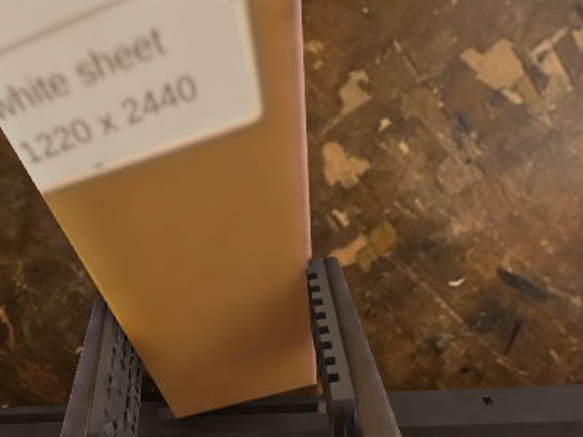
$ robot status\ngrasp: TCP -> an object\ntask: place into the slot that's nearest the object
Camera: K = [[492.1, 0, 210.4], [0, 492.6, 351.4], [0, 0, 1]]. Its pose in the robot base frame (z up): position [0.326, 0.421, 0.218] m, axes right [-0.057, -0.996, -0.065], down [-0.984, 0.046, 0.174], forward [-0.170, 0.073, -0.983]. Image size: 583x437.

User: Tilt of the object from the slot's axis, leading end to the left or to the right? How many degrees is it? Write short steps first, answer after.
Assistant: Leading end at [245, 398]
50 mm back along its center line: [216, 302]
If it were straight, that would be at [238, 270]
The difference has a component of 23.1 px to the left
At about 3.98 px/mm, that's 23.1 / 3.98 = 5.8 mm
Its rear end leans asin(5.8 / 50) = 7° that way, so its leading end points to the right
Final answer: 7° right
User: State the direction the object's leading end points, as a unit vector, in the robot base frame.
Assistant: [-0.69, -0.11, -0.72]
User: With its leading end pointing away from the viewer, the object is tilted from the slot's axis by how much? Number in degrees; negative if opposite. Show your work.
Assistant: If it were straight, the object would be seen about 41° from end-on
It's seen about 29° from end-on
Its rear end leans 41 - 29 = 12° toward the viewer, so its leading end points away from the viewer
Final answer: 12
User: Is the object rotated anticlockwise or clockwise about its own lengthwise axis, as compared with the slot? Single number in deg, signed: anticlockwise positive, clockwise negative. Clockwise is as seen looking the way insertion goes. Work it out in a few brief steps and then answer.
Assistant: Across its leading end, its midline runs from [176, 415] to [315, 380]
Matched to the slot, that would run from [176, 405] to [317, 390]
So it's rolled about 9° anticlockwise
Final answer: 9
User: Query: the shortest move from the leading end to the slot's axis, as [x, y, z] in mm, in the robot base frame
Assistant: [0.0, 0.0, 0.0]
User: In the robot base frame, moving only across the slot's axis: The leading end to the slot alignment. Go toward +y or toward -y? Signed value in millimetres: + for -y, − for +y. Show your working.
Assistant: Move to the right ≈ 0.0 mm, along [0.01, -1.00, -0.01]
Move away from the viewer ≈ 0.0 mm, along [0.55, 0.01, -0.83]
y: 0.0 × -1.0 + 0.0 × 0.01 = 0.0 mm
Final answer: 0.0
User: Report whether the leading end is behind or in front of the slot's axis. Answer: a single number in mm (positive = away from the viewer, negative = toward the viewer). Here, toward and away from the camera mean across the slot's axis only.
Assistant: 0.0
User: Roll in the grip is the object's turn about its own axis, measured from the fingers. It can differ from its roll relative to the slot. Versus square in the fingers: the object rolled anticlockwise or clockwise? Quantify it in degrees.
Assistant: 8° anticlockwise
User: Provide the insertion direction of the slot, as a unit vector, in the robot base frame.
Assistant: [-0.83, 0.00, -0.55]
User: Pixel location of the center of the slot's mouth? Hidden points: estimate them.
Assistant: [246, 410]
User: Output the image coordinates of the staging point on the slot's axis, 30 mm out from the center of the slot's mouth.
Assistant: [242, 344]
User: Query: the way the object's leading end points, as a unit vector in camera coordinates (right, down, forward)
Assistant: [0.20, 0.55, 0.81]
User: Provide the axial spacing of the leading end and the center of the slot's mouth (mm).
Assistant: 6.0
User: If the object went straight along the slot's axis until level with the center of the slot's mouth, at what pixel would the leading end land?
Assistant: [246, 410]
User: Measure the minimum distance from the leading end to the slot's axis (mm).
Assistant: 0.0
